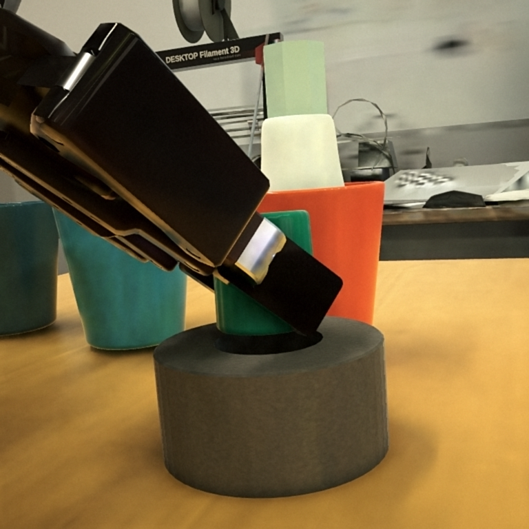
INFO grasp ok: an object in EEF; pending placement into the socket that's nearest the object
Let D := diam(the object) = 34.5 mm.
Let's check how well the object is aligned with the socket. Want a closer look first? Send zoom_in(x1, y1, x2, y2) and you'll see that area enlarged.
zoom_in(160, 200, 370, 410)
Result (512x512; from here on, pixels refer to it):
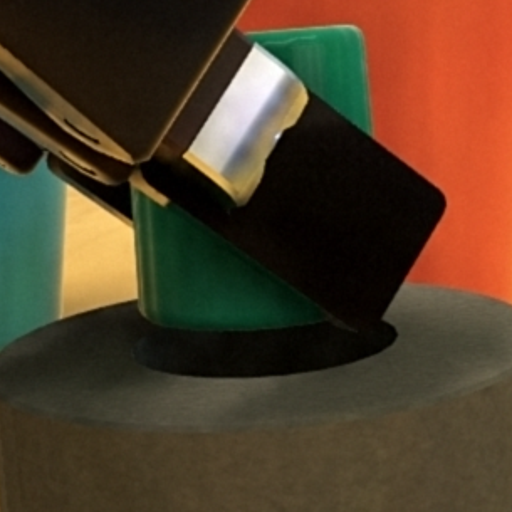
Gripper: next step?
Tilt the object's top 3 deg towards the camera, pivoting on its leading end. Then slide it straight in.
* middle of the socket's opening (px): [264, 340]
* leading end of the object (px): [264, 308]
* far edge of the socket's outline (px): [262, 309]
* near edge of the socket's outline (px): [266, 377]
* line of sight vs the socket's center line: 76 deg
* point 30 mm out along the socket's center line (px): [248, 127]
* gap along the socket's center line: 4.5 mm
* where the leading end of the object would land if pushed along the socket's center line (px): [266, 339]
